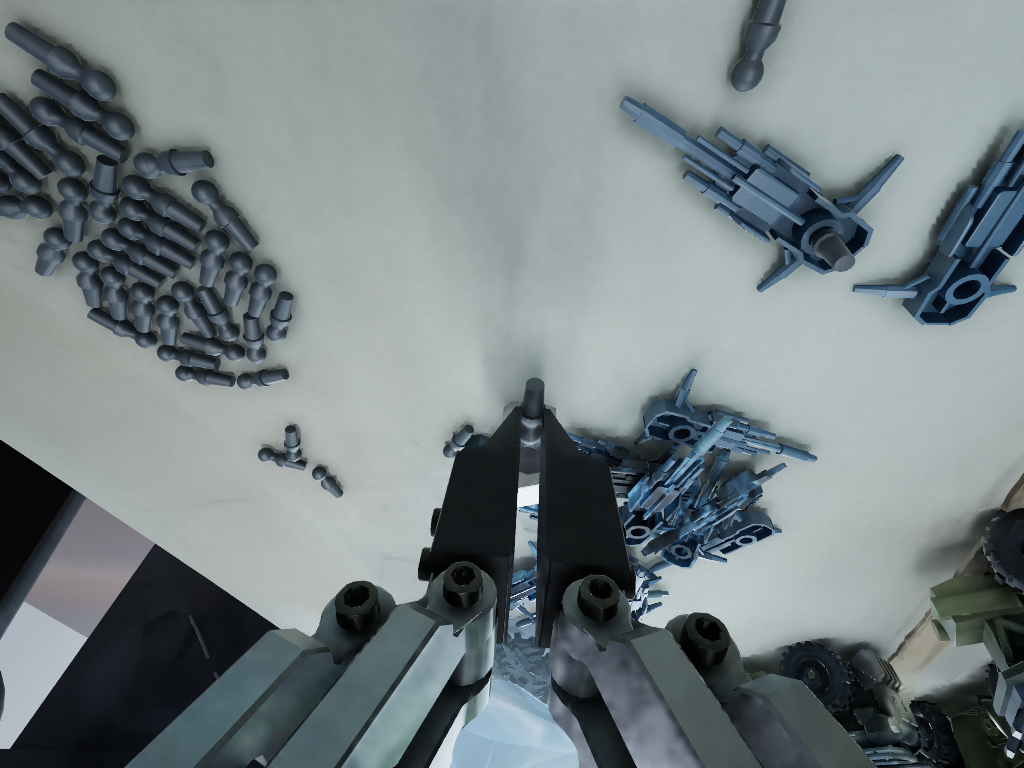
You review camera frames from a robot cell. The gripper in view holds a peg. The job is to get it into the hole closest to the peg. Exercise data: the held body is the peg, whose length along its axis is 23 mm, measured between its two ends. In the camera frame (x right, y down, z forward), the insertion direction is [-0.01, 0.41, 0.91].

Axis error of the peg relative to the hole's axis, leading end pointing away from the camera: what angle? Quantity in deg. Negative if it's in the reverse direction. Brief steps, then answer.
If it were straight, the peg would be seen about 18° from end-on
It's seen about 36° from end-on
Its rear end leans 36 - 18 = 18° away from the camera, so its leading end points toward the camera
Answer: -18
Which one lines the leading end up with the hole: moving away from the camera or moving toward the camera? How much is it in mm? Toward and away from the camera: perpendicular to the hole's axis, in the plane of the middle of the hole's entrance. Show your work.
Leading end at (529, 438), hole at (529, 453)
Gap along the axis ≈ 12.4 mm
Pushed straight in, it lands at (527, 451)
Its miss has a component of 2.4 px away from the camera
Scale that way ≈ 3.13 px/mm
Offset = 2.4 / 3.13 = 0.8 mm
Answer: toward, 0.8 mm
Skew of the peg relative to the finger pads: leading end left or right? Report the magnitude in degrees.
0 deg
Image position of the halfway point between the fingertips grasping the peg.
(532, 411)
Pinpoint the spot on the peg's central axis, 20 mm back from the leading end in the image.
(534, 392)
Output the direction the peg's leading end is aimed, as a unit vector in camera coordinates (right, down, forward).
[-0.04, 0.67, 0.74]
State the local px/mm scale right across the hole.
3.2
